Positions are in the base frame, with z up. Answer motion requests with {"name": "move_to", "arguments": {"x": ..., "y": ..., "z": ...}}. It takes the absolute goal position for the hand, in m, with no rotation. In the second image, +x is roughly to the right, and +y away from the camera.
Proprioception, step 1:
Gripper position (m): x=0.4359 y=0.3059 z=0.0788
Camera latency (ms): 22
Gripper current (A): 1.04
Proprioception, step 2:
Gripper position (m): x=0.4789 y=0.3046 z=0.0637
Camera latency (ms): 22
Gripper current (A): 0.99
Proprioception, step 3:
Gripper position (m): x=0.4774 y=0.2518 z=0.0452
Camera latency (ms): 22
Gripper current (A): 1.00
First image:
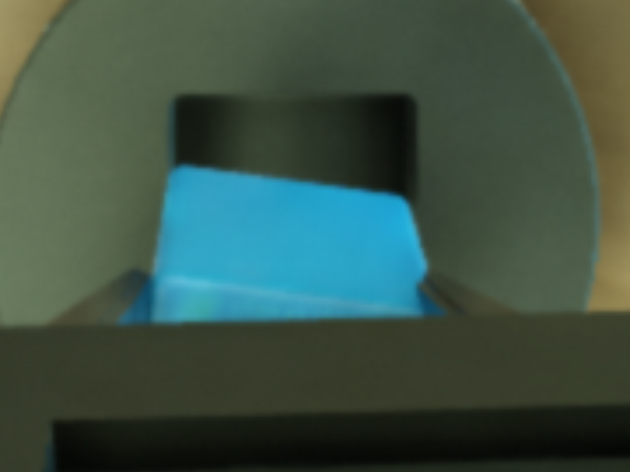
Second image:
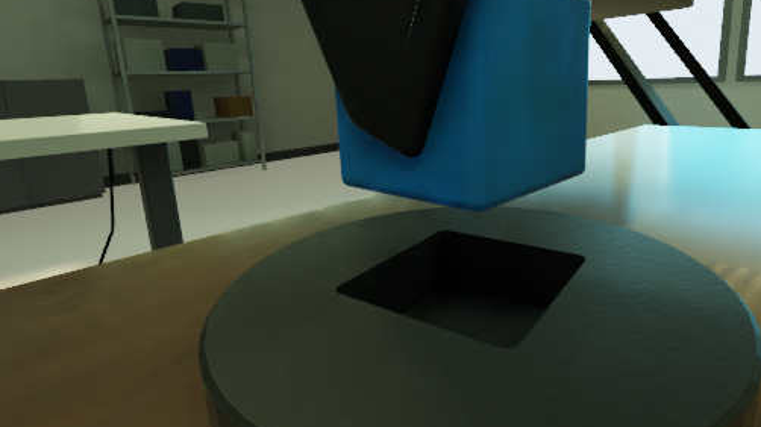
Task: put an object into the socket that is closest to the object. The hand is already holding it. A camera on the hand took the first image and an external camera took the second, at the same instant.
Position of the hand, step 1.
x=0.4359 y=0.3059 z=0.0788

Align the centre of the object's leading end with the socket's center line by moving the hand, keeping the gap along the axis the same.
{"name": "move_to", "arguments": {"x": 0.4773, "y": 0.2549, "z": 0.0452}}
